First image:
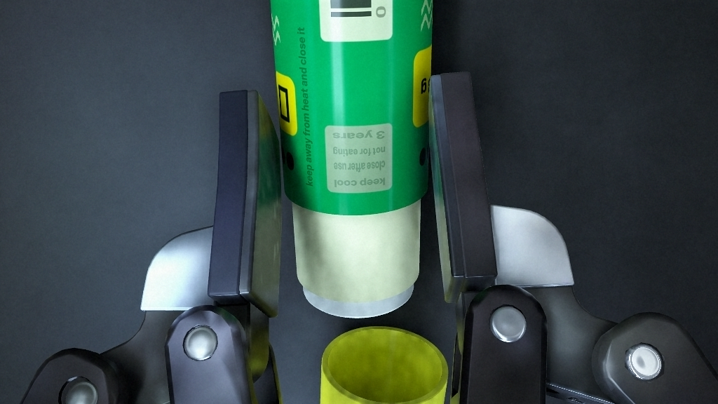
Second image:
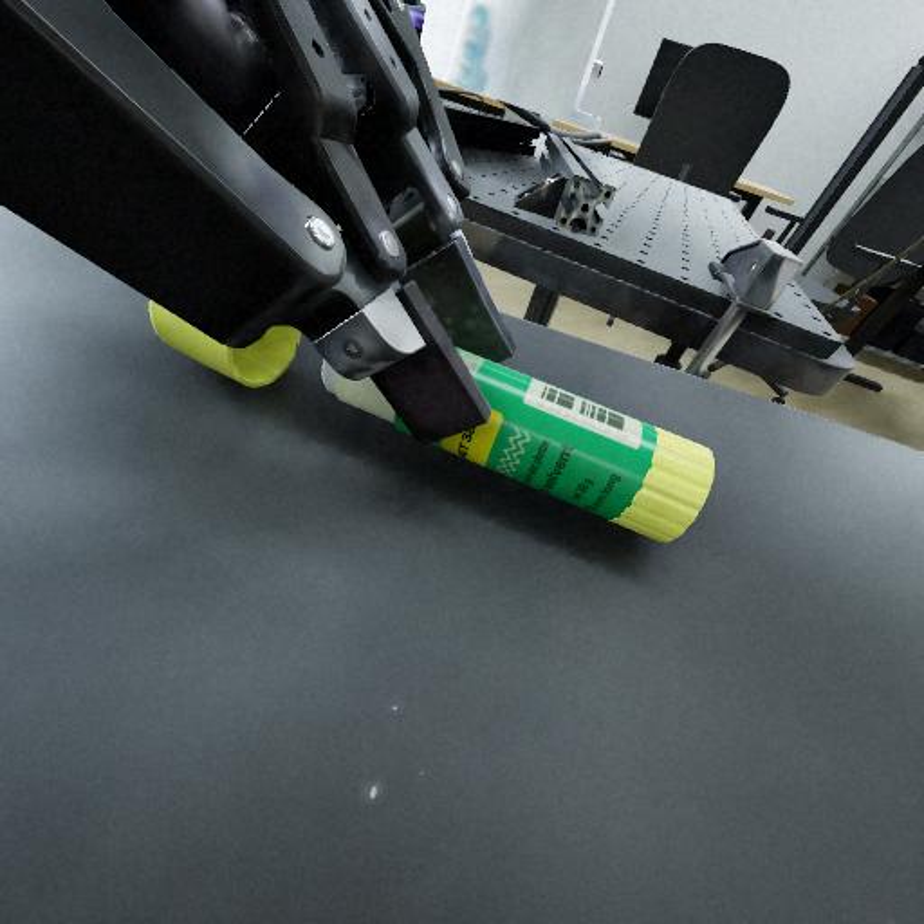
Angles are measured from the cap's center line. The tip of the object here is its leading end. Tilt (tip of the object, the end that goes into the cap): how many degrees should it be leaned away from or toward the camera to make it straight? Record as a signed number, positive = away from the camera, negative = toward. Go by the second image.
3°
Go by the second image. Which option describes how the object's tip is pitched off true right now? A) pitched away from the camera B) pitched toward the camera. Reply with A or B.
B
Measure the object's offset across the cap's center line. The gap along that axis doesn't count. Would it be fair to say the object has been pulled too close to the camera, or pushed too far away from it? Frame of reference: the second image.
pushed
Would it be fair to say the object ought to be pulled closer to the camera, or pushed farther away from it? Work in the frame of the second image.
pulled
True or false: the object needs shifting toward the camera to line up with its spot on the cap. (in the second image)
True
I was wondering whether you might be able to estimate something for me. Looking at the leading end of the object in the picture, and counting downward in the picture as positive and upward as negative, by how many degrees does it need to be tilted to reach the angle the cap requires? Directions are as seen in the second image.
-3°
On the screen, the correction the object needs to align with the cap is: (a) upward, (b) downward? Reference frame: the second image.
(b) downward
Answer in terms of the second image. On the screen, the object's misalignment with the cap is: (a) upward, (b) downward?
(a) upward
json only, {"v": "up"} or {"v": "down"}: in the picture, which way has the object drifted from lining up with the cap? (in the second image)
{"v": "up"}
